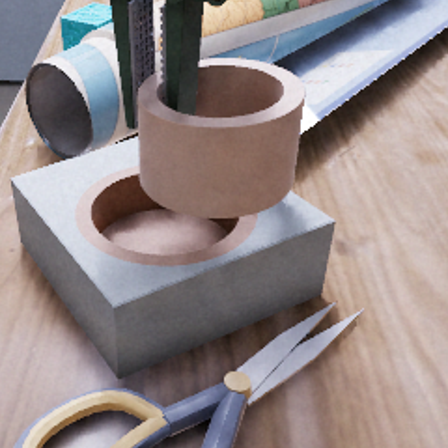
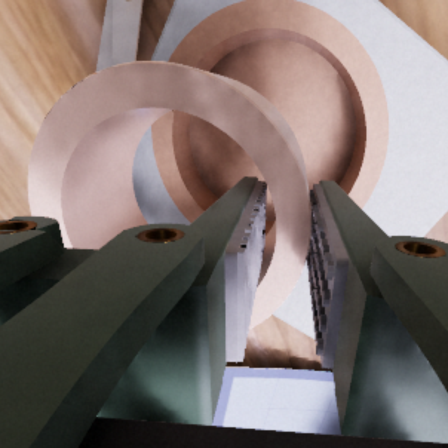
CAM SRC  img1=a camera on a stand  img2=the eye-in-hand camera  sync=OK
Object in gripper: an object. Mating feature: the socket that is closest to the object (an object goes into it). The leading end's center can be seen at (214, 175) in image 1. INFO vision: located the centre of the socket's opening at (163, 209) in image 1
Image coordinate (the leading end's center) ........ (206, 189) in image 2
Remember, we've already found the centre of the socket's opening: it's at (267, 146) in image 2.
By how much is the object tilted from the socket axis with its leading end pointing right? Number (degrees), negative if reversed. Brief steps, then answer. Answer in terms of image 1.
Leading end at (214, 175)
50 mm back along its center line: (218, 89)
If it were straight, that would be at (218, 89)
The difference has a component of 0.1 px right
At about 2.12 px/mm, that's 0.1 / 2.12 = 0.0 mm
Its back end leans asin(0.0 / 50) = 0° that way
So: 0
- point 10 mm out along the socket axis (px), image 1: (163, 194)
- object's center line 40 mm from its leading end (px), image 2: (178, 218)
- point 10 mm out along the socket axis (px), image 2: (265, 149)
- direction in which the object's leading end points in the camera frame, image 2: [0.08, -0.48, 0.88]
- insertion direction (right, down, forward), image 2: [0.07, -0.48, 0.88]
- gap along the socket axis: 19.6 mm
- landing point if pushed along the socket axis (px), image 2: (216, 179)
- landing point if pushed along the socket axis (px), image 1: (212, 205)
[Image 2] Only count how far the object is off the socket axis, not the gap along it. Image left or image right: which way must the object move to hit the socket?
Image right
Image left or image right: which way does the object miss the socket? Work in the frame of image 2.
Image left
